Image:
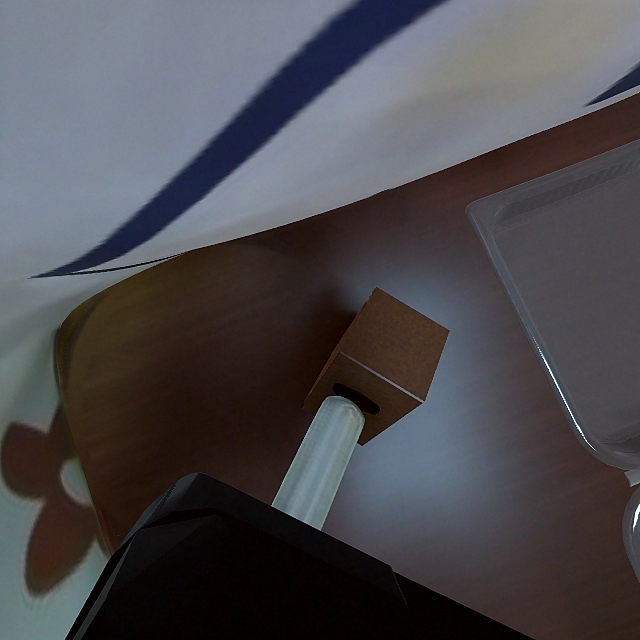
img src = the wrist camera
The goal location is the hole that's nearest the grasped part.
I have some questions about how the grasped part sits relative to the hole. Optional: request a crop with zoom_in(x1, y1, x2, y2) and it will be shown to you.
zoom_in(260, 380, 450, 570)
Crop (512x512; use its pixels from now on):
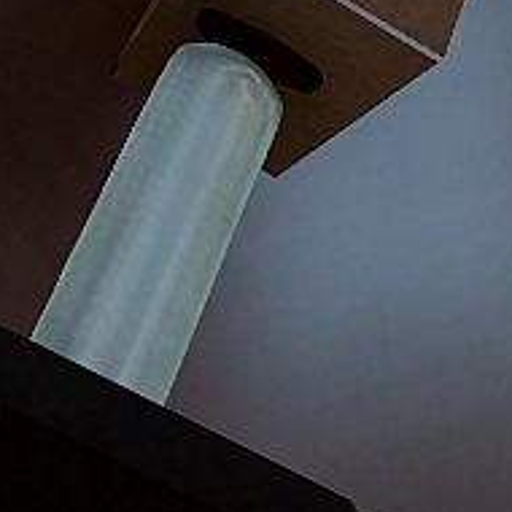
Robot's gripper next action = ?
Swing the grasped part's tail end 23° away from the camera, pivoting on its leading end. Shift the grasped part 0.0019 m right. Then slide it straight in.
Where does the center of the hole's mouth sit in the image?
[257, 51]
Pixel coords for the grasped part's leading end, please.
[237, 62]
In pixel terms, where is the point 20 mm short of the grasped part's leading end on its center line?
[194, 155]
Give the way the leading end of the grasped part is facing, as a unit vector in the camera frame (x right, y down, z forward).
[0.34, -0.41, 0.85]
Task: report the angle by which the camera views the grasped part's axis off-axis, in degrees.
40
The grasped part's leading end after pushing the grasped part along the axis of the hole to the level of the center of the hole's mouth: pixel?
[246, 45]
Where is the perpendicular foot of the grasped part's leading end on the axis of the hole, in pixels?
[249, 69]
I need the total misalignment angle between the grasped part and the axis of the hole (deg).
23
